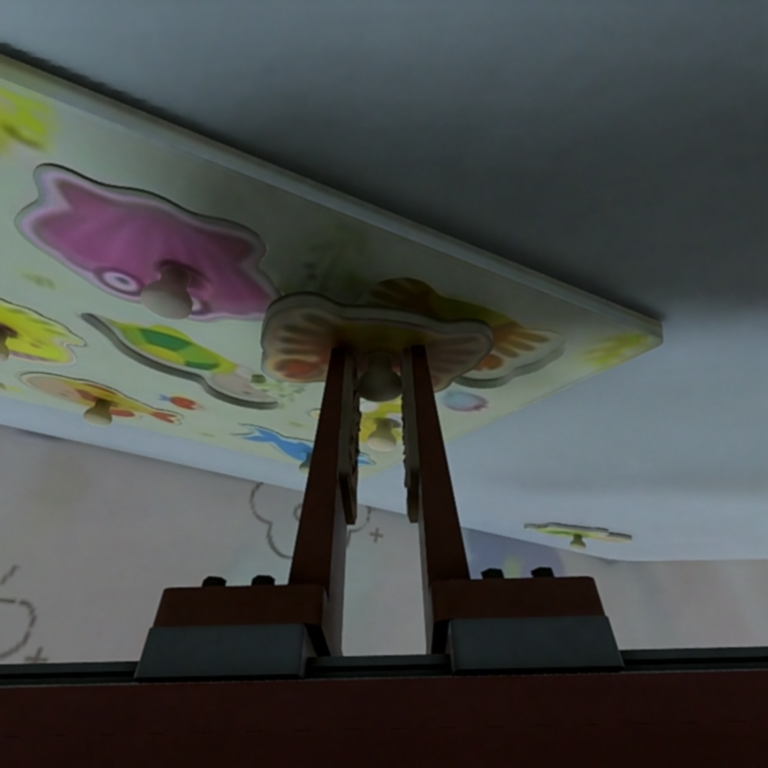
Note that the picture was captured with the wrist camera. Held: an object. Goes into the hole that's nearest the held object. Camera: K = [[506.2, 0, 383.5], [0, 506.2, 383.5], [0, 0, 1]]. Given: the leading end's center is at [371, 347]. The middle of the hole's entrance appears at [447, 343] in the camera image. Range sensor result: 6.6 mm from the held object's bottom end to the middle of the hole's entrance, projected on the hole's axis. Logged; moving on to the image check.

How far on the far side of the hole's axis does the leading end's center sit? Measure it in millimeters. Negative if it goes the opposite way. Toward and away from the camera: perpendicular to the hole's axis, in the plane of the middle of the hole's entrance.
-4.4

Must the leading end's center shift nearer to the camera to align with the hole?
No

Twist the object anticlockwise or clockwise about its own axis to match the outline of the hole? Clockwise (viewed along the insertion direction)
Clockwise

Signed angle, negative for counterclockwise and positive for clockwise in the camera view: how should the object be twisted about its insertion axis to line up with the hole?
6°

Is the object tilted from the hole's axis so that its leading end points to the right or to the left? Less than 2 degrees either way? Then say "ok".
Left

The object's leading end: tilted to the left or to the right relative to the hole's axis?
Left

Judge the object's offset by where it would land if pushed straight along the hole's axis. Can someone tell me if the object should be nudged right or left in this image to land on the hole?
It should be nudged right.

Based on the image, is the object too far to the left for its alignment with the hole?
Yes

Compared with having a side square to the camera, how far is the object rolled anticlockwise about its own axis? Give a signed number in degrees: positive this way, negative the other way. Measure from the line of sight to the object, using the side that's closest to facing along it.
-18
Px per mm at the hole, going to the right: 3.5
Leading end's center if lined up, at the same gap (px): [445, 364]
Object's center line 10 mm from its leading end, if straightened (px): [366, 380]
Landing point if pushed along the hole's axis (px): [375, 326]
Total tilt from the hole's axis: 9 degrees
